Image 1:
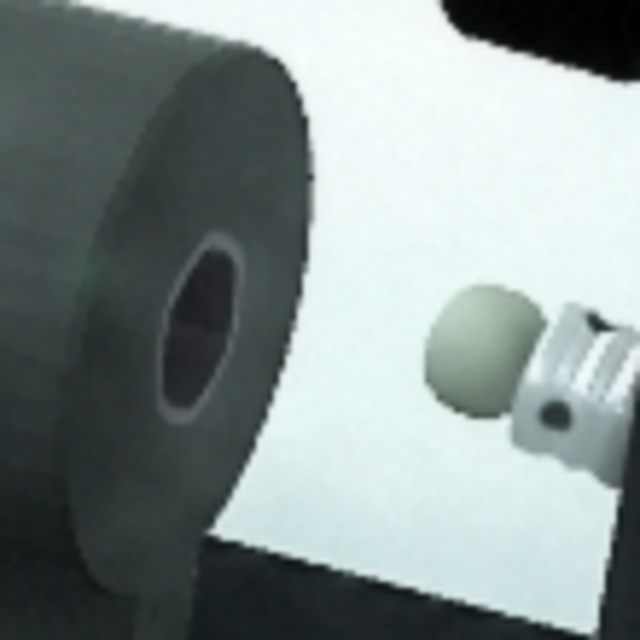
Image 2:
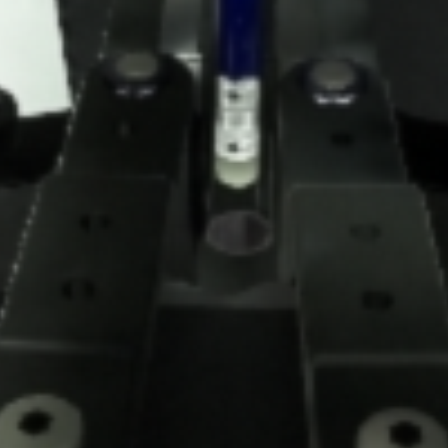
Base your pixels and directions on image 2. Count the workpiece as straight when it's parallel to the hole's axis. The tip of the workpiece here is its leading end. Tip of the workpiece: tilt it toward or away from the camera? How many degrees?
Away, 7°
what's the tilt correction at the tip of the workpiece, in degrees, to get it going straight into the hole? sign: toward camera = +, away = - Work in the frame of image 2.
-7°
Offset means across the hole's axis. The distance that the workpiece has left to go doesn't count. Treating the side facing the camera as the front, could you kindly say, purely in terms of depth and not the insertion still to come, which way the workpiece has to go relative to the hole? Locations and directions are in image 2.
Toward the back
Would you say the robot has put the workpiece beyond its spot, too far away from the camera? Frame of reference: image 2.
No
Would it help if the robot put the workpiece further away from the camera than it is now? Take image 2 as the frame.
Yes
